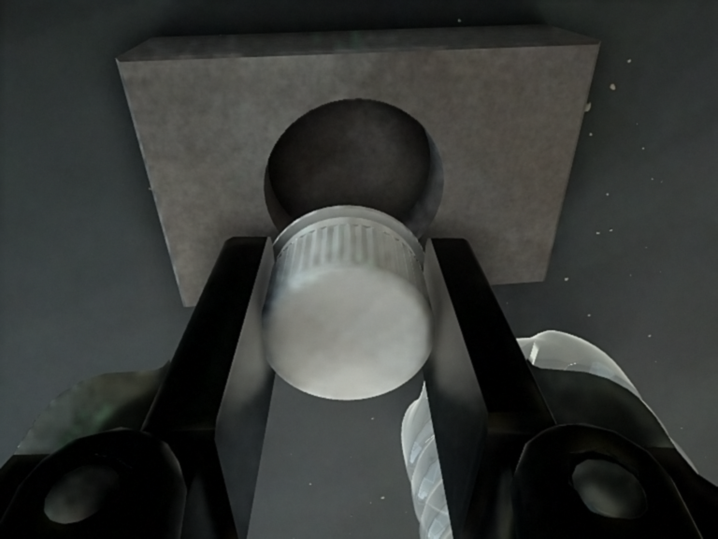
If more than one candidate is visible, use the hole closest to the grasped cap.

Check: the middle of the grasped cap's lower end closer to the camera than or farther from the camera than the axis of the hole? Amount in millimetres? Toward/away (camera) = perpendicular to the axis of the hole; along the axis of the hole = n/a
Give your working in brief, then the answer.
Leading end at [347, 277], hole at [355, 191]
Gap along the axis ≈ 3.1 mm
Pushed straight in, it lands at [345, 267]
Its miss has a component of 73.2 px farther from the camera
Scale that way ≈ 5.26 px/mm
Offset = 73.2 / 5.26 = 13.9 mm
=> farther, 13.9 mm
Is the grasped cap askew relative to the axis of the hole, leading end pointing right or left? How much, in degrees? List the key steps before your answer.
Leading end at [347, 277]
10 mm back along its center line: [347, 314]
If it were straight, that would be at [351, 313]
The difference has a component of 4.7 px left
At about 6.56 px/mm, that's 4.7 / 6.56 = 0.7 mm
Its rear end leans asin(0.7 / 10) = 4° that way, so its leading end points right
=> right, 4 deg
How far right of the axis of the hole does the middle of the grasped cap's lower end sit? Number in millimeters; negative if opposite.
-3.7
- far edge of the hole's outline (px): [366, 265]
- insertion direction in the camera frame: [-0.10, -0.55, 0.83]
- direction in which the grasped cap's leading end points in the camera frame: [-0.02, -0.55, 0.83]
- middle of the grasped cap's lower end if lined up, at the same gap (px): [357, 199]
